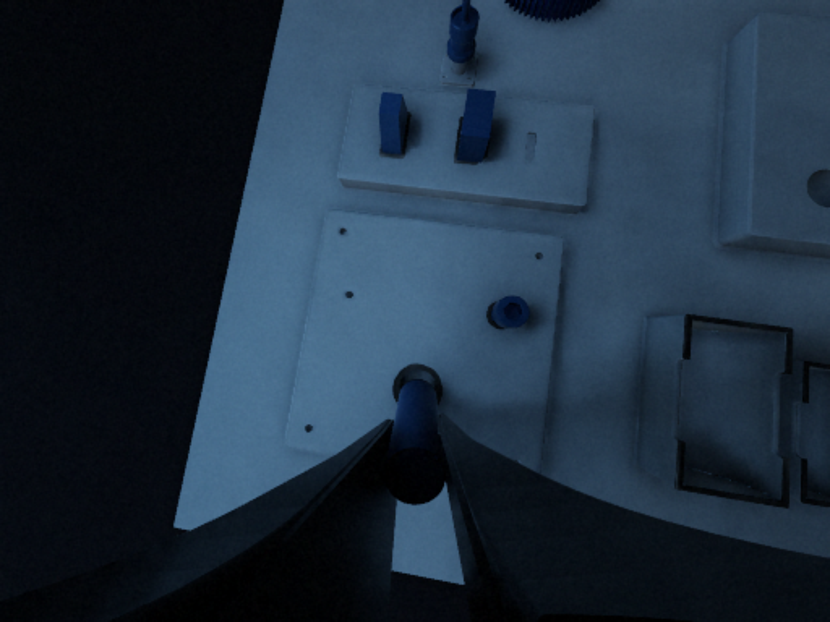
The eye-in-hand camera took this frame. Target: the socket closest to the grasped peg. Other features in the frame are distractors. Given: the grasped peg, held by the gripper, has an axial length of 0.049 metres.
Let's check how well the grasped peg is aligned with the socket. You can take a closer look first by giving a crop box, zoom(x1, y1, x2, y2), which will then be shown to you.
zoom(330, 330, 500, 500)
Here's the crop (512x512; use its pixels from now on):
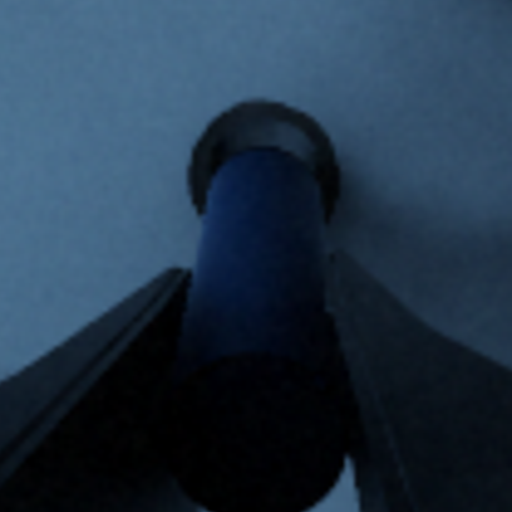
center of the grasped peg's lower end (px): (264, 198)
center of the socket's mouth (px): (264, 178)
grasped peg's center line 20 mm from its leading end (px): (261, 269)
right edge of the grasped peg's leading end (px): (320, 198)
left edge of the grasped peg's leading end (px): (208, 198)
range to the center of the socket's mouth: 12.5 cm
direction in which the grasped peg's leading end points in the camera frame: [0.03, -0.11, 0.99]

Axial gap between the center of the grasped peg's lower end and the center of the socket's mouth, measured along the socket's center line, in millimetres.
Unclear when looking along the axis: roughly 0 to 7 mm. A look from the side would settle it.
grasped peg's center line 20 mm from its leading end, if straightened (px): (258, 233)
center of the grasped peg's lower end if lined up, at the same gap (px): (264, 181)
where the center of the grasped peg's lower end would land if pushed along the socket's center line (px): (265, 194)

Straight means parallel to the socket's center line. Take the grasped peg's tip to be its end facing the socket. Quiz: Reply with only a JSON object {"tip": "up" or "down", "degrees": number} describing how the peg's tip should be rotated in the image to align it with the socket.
{"tip": "down", "degrees": 12.0}

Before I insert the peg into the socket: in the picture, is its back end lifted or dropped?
Dropped

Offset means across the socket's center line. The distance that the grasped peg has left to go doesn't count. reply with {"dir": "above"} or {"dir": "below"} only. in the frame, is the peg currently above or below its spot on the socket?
{"dir": "below"}
